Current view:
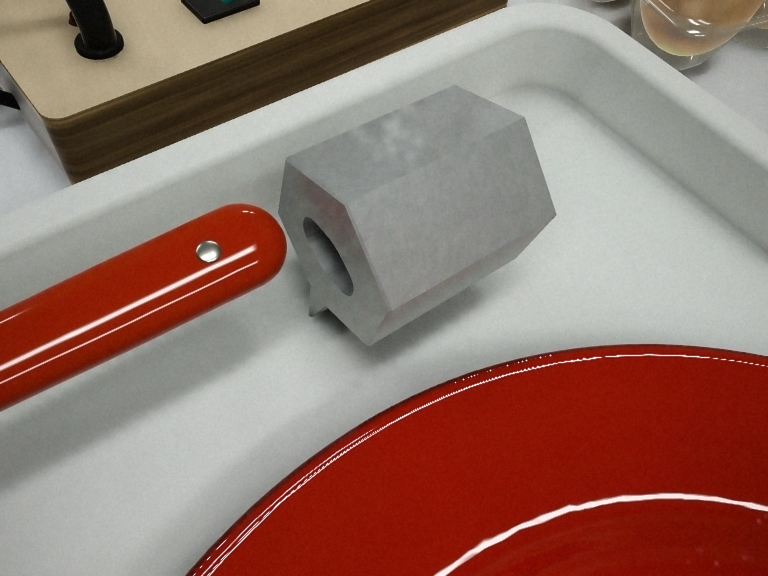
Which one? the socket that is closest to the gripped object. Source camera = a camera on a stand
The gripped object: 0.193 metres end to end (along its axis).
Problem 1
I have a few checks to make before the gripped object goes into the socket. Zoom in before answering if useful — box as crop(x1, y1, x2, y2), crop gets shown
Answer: crop(0, 0, 460, 460)
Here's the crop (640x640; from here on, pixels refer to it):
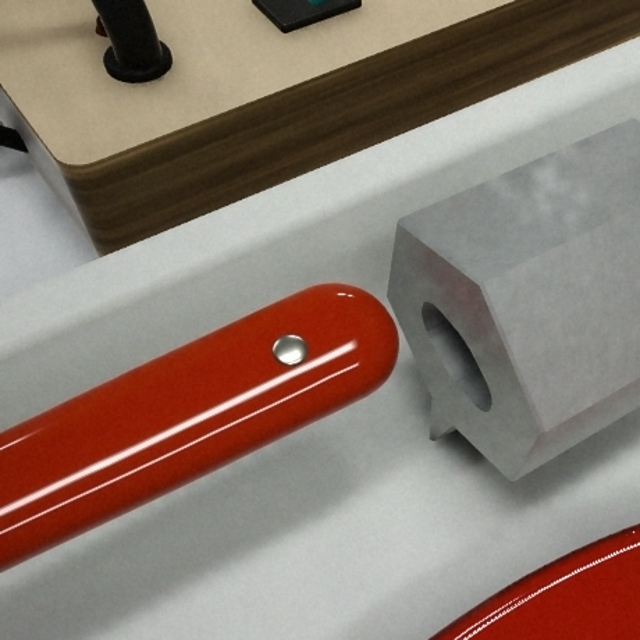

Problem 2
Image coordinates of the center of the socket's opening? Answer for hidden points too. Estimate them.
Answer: (455, 357)

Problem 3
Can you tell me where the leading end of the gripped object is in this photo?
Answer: (390, 317)

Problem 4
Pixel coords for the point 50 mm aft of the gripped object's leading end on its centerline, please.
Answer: (57, 473)

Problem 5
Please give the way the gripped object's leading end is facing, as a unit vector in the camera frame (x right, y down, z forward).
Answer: [0.80, -0.44, 0.40]

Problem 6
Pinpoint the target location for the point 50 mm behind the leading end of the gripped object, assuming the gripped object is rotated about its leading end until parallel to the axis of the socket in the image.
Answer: (58, 476)

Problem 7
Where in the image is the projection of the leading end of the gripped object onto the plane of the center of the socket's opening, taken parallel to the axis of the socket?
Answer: (430, 297)

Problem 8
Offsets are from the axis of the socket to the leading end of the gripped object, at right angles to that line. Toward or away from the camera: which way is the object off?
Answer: Toward the camera

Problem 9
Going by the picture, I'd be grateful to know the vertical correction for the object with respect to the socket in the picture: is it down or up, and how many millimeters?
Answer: Down, 10.0 mm

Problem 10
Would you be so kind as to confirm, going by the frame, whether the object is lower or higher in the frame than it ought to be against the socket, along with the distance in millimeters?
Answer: Higher, 10.0 mm

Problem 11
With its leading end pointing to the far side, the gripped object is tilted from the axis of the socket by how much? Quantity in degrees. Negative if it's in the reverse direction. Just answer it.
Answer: 0

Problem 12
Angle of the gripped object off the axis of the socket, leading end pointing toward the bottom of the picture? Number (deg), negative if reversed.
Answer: 0
